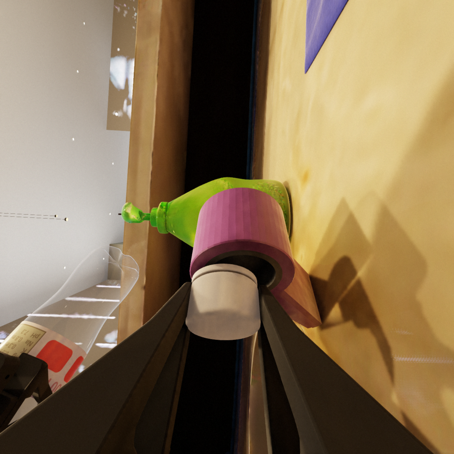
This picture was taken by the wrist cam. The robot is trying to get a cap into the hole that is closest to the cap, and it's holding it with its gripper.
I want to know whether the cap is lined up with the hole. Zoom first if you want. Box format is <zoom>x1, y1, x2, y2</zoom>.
<zoom>120, 200, 290, 370</zoom>
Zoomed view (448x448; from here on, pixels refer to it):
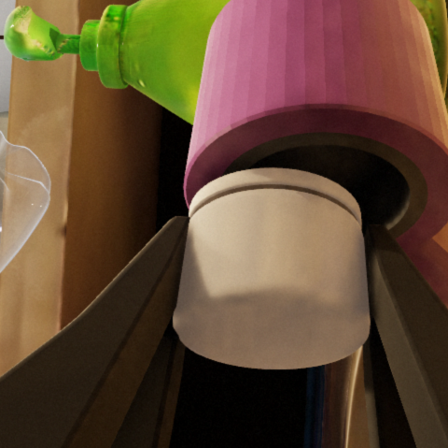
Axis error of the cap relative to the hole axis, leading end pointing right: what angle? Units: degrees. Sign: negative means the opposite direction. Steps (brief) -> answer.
Leading end at (275, 216)
20 mm back along its center line: (271, 328)
If it were straight, that would be at (270, 326)
The difference has a component of 0.2 px right
At about 6.38 px/mm, that's 0.2 / 6.38 = 0.0 mm
Its tail end leans asin(0.0 / 20) = 0° that way
Final answer: 0
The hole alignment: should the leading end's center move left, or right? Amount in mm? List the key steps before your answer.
Leading end at (275, 216), hole at (321, 201)
Gap along the axis ≈ 2.4 mm
Pushed straight in, it lands at (275, 204)
Its miss has a component of 46.0 px left
Scale that way ≈ 5.52 px/mm
Offset = 46.0 / 5.52 = 8.3 mm
Final answer: right, 8.3 mm
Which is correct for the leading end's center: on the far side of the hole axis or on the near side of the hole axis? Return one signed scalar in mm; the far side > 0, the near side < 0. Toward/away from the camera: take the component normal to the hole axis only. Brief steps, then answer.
Leading end at (275, 216), hole at (321, 201)
Gap along the axis ≈ 2.4 mm
Pushed straight in, it lands at (275, 204)
Its miss has a component of 4.1 px to the far side
Scale that way ≈ 3.21 px/mm
Offset = 4.1 / 3.21 = 1.3 mm
Final answer: 1.3
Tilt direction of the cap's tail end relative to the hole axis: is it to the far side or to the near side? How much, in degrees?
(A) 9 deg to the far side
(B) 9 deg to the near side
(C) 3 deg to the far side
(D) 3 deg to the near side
C
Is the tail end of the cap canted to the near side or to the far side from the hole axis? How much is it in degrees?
far side, 3 deg
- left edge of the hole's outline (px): (233, 200)
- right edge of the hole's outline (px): (409, 202)
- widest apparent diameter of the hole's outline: 176 px
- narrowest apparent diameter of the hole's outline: 103 px
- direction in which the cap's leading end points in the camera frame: [0.02, -0.72, 0.69]
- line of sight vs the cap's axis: 59 deg
